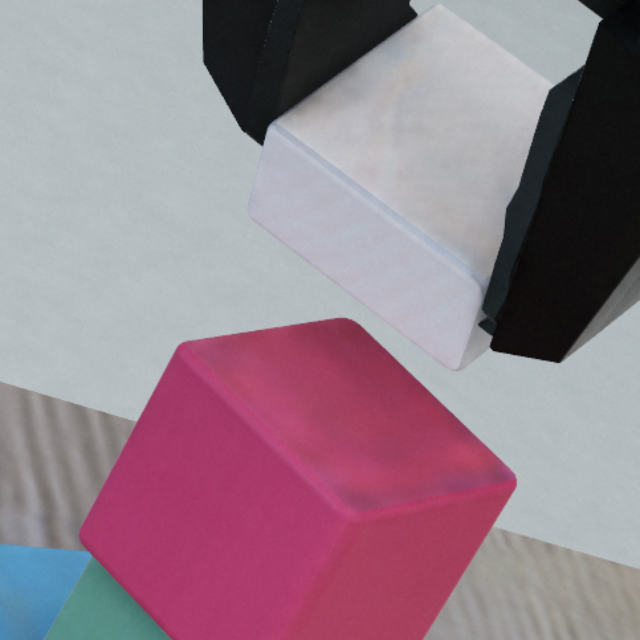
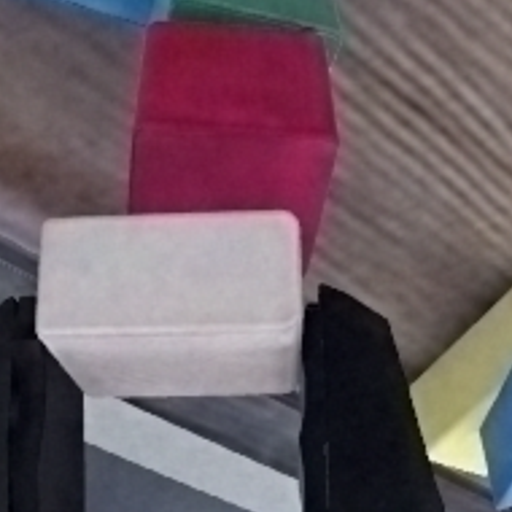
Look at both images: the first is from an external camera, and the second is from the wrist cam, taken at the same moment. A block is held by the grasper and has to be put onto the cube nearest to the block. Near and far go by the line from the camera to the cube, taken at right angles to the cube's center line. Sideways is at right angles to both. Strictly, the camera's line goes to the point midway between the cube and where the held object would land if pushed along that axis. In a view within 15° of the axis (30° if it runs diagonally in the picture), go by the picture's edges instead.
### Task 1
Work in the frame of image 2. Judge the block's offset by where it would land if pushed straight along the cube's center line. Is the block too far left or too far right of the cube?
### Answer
left

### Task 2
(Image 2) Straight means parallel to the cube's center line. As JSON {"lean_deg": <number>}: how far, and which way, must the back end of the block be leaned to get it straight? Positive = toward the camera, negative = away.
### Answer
{"lean_deg": 23}

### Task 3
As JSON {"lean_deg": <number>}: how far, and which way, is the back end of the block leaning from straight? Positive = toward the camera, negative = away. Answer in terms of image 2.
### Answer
{"lean_deg": -23}

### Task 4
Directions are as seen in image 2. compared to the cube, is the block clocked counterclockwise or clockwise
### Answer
counterclockwise

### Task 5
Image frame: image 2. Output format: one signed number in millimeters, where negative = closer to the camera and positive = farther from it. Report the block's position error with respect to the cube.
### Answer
-8.4

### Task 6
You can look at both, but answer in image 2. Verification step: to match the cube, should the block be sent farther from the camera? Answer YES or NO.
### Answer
YES

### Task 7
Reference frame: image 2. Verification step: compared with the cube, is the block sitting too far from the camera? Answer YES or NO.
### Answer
NO
